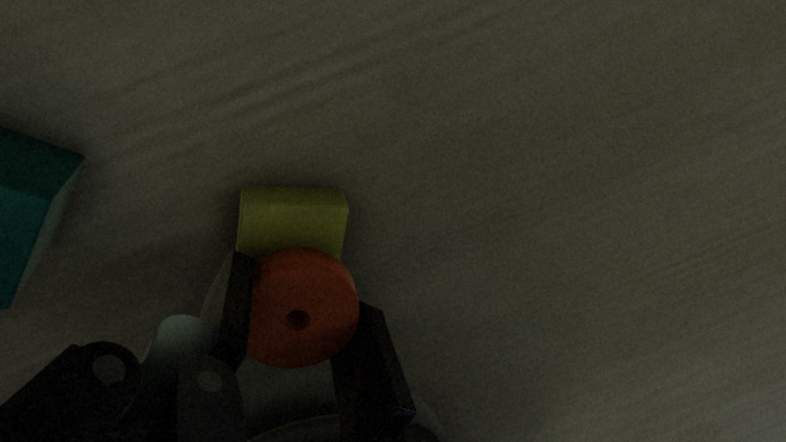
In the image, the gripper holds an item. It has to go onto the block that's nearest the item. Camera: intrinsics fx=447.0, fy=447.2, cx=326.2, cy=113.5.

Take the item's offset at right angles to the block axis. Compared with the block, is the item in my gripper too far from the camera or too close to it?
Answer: It's too far from the camera.
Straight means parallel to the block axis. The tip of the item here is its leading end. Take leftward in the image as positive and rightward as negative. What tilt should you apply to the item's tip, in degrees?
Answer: 4°
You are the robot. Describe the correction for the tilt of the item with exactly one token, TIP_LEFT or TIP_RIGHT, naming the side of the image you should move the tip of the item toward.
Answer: TIP_LEFT
